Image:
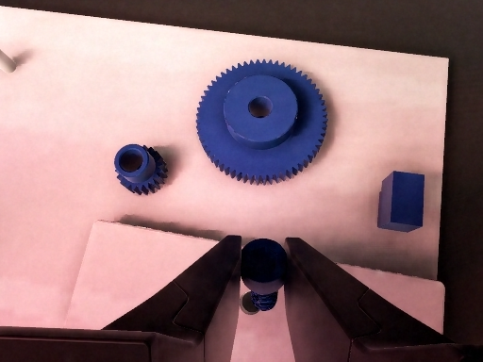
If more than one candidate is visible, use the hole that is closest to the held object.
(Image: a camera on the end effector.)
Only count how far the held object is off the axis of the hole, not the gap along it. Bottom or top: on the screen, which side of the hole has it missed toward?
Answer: top
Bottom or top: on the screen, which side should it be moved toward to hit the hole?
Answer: bottom
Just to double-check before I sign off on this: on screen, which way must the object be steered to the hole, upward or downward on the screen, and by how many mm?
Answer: Downward, 3 mm
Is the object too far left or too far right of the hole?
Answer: right
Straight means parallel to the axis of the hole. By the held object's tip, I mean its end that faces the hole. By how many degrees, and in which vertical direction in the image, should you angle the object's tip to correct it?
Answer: 22.3° up
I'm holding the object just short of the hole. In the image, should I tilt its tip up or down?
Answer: Up
